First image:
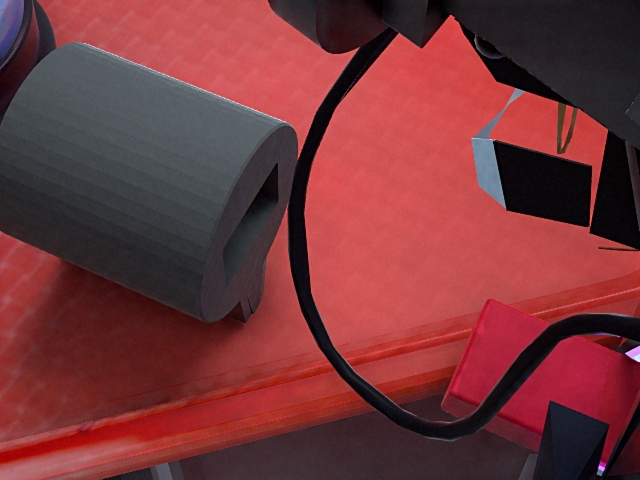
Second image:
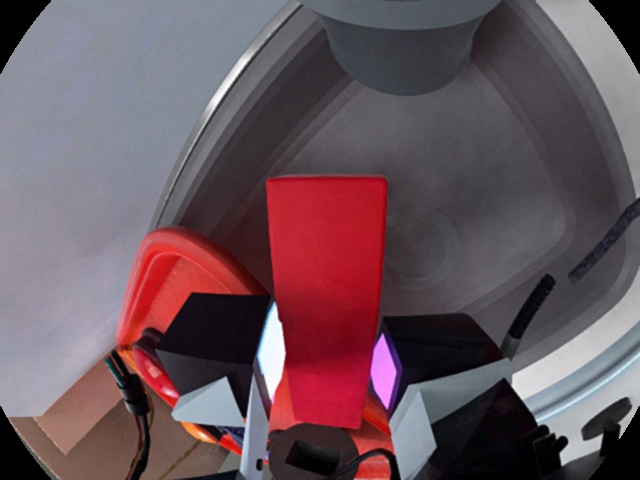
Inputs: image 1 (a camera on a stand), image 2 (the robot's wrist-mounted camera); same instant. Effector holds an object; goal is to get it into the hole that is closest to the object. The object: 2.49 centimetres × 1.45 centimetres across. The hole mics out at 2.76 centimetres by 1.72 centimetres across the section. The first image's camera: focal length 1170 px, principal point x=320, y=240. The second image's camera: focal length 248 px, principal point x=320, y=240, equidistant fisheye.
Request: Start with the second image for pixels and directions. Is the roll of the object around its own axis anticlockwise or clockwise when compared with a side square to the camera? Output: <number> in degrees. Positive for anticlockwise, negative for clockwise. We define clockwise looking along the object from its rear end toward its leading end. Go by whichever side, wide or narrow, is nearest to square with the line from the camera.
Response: -9
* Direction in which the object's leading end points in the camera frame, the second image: [0.02, 0.95, 0.30]
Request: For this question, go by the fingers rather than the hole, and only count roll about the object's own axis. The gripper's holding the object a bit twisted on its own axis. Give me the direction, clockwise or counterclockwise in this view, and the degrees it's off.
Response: Clockwise, 11°
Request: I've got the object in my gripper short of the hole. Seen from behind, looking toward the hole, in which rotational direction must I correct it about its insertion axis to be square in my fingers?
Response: Counter-clockwise
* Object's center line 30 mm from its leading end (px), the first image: x=587, y=407
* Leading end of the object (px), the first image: x=463, y=353
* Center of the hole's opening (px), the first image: x=251, y=224
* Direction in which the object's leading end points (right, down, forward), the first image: [-0.91, -0.39, 0.11]
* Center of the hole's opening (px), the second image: x=313, y=458
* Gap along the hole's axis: 56.8 mm
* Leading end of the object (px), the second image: x=329, y=411
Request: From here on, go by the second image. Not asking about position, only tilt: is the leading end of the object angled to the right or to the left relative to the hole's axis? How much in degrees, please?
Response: 0°
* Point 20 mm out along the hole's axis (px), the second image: x=312, y=448
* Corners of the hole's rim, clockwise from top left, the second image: x=295, y=438, x=342, y=452, x=332, y=478, x=284, y=462
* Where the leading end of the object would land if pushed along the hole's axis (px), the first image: x=241, y=258
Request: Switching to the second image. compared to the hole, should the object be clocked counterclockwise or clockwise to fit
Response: clockwise
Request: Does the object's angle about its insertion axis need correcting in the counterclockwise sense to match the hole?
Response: No.
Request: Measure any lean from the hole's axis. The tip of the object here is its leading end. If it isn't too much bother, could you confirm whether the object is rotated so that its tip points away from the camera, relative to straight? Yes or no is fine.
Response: No
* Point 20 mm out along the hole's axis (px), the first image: x=328, y=256
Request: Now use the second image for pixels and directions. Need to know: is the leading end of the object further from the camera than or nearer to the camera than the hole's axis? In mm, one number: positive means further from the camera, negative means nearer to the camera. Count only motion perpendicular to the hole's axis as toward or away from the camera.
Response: 4.0
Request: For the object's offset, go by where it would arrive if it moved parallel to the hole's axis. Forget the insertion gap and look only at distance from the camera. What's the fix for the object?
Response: Move it toward the camera.
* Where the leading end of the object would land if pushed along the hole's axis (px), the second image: x=327, y=451
